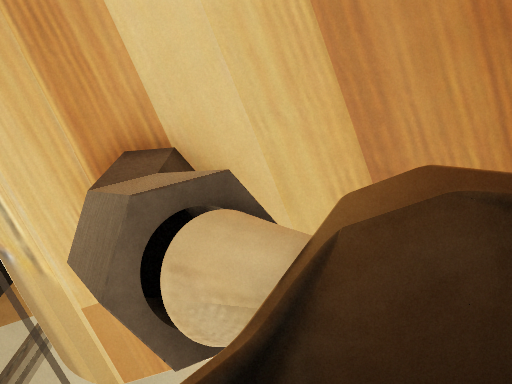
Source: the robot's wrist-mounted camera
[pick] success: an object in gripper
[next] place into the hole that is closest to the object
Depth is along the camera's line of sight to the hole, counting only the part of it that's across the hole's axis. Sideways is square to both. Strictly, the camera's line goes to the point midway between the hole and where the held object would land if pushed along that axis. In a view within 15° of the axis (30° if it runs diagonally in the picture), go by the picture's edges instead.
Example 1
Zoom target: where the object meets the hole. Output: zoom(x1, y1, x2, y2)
zoom(90, 154, 320, 384)
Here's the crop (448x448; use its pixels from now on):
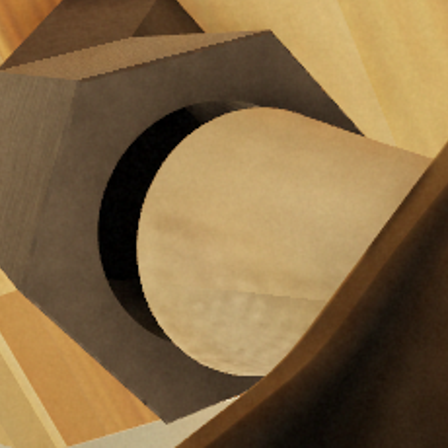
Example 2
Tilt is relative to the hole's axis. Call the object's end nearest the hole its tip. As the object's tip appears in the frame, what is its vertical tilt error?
Tip tilted down
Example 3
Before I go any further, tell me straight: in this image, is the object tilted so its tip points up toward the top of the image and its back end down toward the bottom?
No
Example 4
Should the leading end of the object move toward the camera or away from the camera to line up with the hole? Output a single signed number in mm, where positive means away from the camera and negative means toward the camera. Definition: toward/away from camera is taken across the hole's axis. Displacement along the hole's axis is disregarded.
-0.3
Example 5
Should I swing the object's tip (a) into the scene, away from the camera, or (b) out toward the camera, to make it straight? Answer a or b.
a
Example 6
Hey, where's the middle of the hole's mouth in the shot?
[221, 224]
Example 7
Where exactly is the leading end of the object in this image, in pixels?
[259, 239]
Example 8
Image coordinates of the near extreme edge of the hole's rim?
[110, 176]
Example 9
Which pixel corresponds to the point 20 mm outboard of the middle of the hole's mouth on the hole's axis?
[300, 258]
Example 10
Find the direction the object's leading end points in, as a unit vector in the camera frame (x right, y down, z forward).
[-0.50, 0.06, 0.87]
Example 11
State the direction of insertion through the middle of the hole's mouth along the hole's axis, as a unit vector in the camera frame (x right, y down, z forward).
[-0.42, -0.02, 0.91]
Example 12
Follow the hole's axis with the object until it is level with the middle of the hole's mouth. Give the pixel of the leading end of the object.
[224, 224]
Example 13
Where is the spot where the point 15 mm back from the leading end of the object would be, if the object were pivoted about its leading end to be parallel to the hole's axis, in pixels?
[327, 268]
